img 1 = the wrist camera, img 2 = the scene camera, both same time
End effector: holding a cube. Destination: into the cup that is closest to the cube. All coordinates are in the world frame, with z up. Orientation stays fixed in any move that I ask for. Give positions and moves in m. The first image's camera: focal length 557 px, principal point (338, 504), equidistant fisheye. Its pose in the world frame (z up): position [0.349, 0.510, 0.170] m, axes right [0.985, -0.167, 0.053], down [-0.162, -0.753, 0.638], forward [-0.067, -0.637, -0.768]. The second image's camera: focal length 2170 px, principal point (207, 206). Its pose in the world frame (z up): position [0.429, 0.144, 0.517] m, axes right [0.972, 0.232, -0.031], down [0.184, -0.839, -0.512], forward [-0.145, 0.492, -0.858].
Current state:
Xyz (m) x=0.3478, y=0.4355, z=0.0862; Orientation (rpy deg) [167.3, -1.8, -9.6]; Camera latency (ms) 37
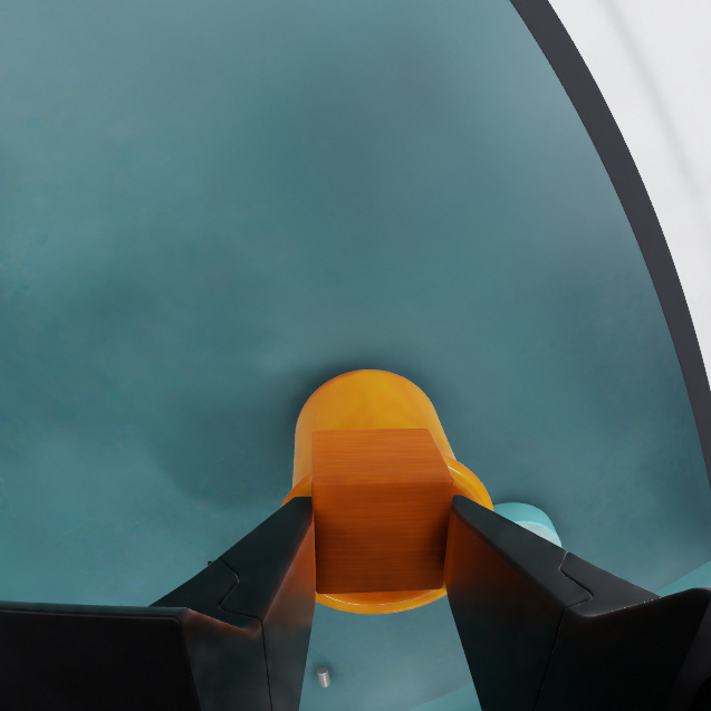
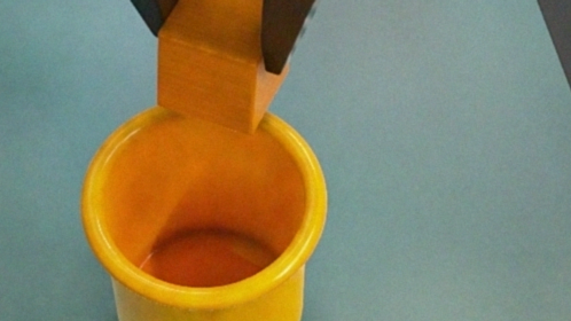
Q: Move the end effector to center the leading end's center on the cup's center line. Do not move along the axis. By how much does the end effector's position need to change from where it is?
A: x=0.0014, y=-0.0276, z=0.0000
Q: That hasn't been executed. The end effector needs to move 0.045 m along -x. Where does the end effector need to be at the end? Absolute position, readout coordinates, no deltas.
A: x=0.3028, y=0.4355, z=0.0862
